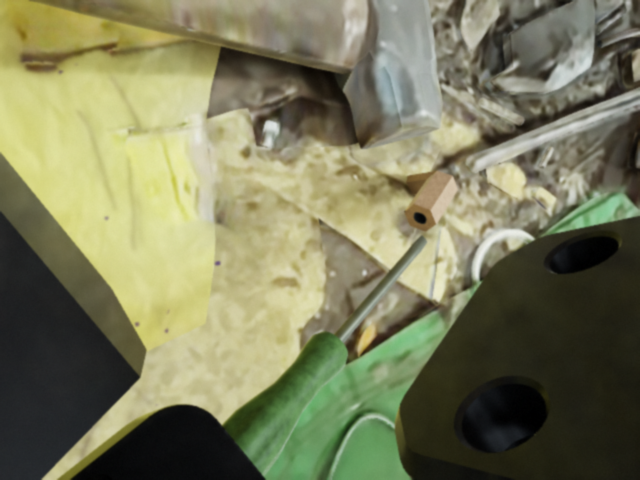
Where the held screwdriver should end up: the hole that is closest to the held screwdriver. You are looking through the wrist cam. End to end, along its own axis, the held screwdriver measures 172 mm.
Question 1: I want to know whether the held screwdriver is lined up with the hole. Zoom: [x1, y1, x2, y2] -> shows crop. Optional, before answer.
[380, 190, 480, 290]
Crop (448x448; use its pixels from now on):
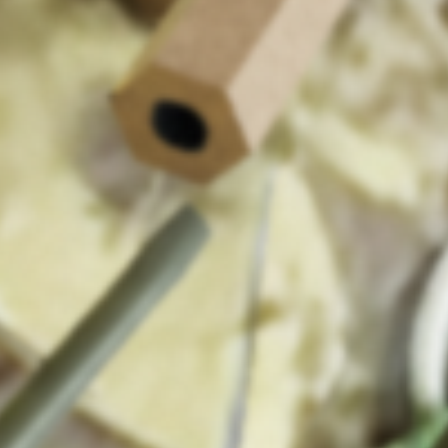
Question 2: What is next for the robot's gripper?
Swing the held screwdriver's tail end 6.2° right, pivoting on its leading end. Move the held screwdriver 6.9 mm left. Then push it straight in.
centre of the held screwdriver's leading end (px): (199, 218)
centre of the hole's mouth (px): (179, 126)
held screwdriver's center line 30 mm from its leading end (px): (52, 389)
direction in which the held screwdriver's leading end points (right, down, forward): [0.60, -0.54, 0.59]
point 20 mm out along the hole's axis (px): (102, 243)
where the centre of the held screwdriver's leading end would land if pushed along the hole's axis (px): (233, 163)
